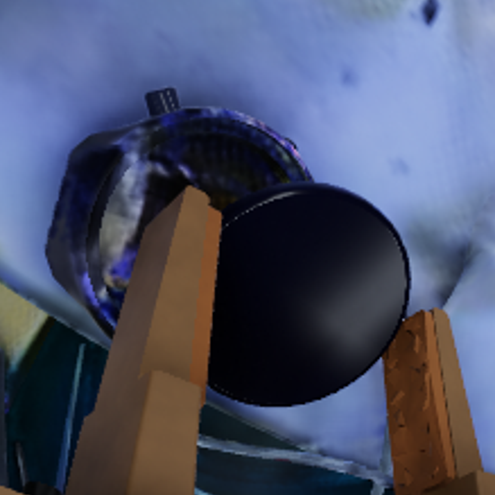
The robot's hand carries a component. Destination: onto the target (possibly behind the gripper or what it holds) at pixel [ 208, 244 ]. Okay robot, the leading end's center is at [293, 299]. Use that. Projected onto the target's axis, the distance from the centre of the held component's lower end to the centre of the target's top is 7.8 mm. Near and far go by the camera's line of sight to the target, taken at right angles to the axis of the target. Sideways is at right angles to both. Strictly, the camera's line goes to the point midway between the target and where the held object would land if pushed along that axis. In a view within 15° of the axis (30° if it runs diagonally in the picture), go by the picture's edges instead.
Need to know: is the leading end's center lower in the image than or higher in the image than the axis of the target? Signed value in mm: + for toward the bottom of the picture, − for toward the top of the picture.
2.8

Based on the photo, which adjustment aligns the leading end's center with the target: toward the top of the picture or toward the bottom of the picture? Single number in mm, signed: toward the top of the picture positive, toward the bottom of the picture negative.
2.8

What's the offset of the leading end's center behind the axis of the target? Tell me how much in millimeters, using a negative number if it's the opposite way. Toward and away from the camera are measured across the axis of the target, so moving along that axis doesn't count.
15.7

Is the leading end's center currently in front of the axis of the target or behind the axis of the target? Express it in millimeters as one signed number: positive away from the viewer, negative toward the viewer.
15.7

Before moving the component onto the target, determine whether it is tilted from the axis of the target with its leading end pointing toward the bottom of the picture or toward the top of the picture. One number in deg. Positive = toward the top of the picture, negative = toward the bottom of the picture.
17

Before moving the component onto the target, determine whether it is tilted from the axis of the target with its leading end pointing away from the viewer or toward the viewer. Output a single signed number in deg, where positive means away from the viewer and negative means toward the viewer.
4

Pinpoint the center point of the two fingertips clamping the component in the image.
[307, 279]

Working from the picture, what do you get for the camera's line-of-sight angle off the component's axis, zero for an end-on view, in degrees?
33

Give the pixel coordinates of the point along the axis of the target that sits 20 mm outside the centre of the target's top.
[261, 267]

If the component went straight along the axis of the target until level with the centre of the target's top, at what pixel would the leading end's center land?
[272, 289]

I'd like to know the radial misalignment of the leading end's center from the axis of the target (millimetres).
16.0
